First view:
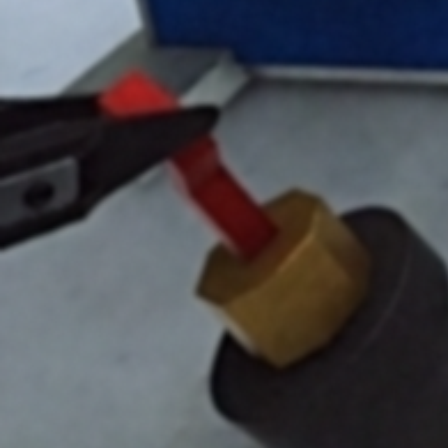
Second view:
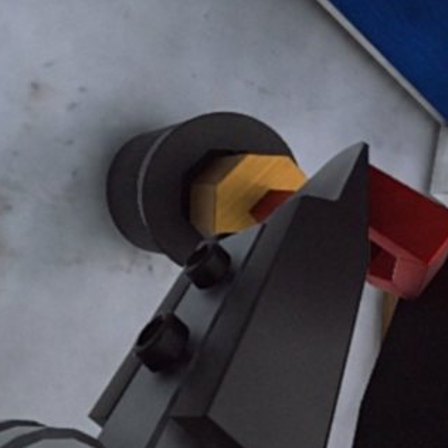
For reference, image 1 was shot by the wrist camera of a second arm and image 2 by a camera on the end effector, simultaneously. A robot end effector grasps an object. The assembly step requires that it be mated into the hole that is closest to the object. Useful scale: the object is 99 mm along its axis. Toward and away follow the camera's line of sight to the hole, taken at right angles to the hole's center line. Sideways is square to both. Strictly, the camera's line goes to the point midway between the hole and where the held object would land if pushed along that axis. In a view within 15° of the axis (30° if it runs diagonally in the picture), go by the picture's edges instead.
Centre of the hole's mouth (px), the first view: (312, 303)
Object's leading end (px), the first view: (314, 305)
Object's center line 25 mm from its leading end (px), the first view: (270, 255)
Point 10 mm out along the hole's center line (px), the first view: (293, 287)
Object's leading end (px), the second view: (233, 203)
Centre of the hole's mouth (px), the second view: (226, 195)
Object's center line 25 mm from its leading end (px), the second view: (259, 208)
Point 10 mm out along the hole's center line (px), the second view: (234, 197)
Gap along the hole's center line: 1.8 mm
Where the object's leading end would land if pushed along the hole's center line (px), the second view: (232, 202)
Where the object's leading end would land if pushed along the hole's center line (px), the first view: (318, 308)

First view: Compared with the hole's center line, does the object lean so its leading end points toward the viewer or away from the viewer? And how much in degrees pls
Toward, 1°

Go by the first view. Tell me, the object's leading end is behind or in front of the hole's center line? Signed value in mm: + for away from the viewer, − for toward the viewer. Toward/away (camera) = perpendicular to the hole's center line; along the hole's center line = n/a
-3.6

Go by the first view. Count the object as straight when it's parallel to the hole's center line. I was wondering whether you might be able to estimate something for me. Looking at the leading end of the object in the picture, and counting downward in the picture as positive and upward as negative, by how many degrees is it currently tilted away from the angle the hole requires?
+4°

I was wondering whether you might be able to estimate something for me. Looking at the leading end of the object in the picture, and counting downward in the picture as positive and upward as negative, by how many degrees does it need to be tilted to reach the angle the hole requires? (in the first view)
-4°

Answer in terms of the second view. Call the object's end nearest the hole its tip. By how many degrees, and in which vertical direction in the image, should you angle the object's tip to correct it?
4° up

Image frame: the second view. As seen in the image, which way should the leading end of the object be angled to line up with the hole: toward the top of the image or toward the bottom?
top
